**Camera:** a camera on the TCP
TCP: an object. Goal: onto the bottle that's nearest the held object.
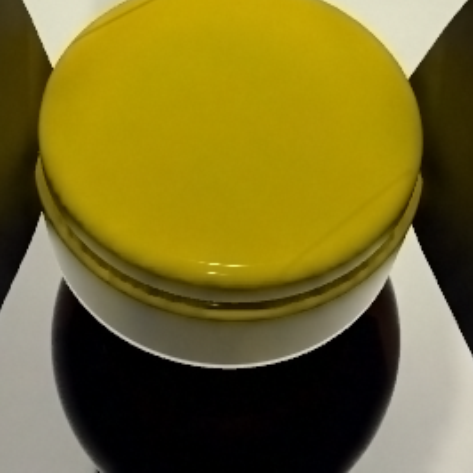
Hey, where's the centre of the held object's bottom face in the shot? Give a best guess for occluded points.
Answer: (225, 191)

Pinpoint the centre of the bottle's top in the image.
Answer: (225, 264)

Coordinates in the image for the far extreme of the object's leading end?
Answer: (223, 60)

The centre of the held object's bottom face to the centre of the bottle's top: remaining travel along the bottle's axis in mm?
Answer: 9.7 mm

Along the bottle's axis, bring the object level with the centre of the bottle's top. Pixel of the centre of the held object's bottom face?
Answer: (225, 220)

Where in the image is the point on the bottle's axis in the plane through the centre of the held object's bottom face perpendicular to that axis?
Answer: (225, 238)

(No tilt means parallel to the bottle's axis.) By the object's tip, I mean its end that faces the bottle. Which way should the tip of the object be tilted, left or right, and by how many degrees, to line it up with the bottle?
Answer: Right, 3 degrees

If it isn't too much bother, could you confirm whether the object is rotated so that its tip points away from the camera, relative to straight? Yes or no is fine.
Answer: No

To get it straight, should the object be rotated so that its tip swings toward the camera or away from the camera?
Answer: Away from the camera

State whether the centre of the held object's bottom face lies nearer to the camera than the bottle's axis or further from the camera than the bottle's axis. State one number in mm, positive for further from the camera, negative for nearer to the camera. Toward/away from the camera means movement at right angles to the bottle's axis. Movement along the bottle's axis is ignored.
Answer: 5.3

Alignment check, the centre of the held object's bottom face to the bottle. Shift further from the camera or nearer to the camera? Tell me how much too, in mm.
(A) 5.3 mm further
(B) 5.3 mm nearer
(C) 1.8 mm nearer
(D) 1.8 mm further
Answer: B
